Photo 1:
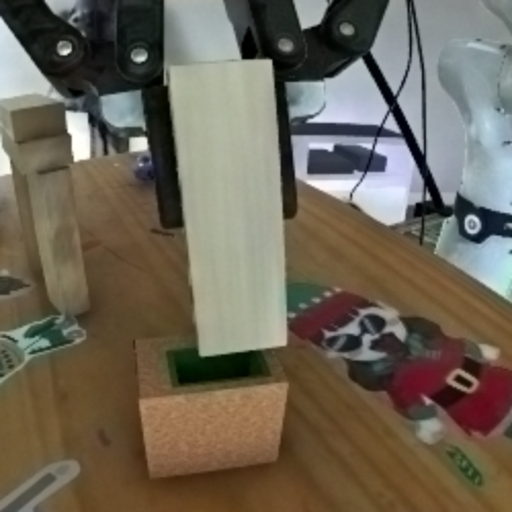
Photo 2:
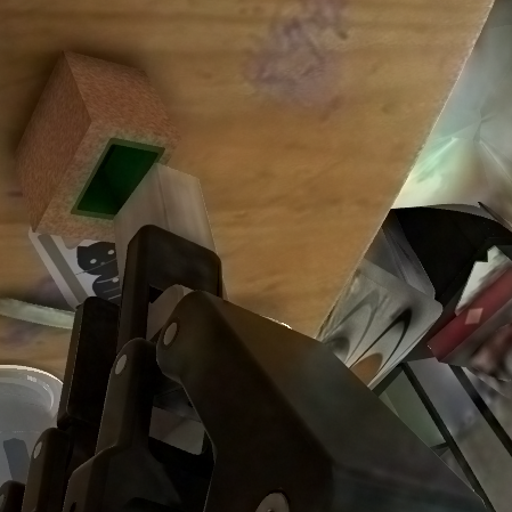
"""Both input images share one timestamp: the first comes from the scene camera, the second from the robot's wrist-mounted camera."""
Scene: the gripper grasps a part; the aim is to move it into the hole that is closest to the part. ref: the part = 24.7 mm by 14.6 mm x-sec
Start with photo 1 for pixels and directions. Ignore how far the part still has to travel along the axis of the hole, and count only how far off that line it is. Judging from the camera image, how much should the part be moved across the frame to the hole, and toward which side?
6.5 mm toward the left

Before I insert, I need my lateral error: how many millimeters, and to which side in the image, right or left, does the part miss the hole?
6.5 mm, right

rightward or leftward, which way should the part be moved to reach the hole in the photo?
leftward

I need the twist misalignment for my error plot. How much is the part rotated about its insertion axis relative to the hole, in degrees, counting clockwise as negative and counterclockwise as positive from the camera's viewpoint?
-3.2°

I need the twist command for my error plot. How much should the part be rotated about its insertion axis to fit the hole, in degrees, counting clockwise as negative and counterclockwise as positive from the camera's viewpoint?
3.2°

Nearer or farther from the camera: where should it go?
farther

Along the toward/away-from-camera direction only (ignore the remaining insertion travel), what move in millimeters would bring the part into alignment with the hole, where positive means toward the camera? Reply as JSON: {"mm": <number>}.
{"mm": -4.6}

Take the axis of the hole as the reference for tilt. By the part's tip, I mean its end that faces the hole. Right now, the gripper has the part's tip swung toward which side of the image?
Right

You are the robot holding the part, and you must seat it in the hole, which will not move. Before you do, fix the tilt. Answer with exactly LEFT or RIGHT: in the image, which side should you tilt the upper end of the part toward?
RIGHT

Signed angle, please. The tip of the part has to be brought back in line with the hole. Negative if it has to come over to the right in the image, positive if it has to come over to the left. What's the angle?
5.7°

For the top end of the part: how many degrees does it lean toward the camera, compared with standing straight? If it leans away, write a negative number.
-9.6°

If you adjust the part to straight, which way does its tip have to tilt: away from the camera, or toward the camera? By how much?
Away from the camera, 9.6 degrees
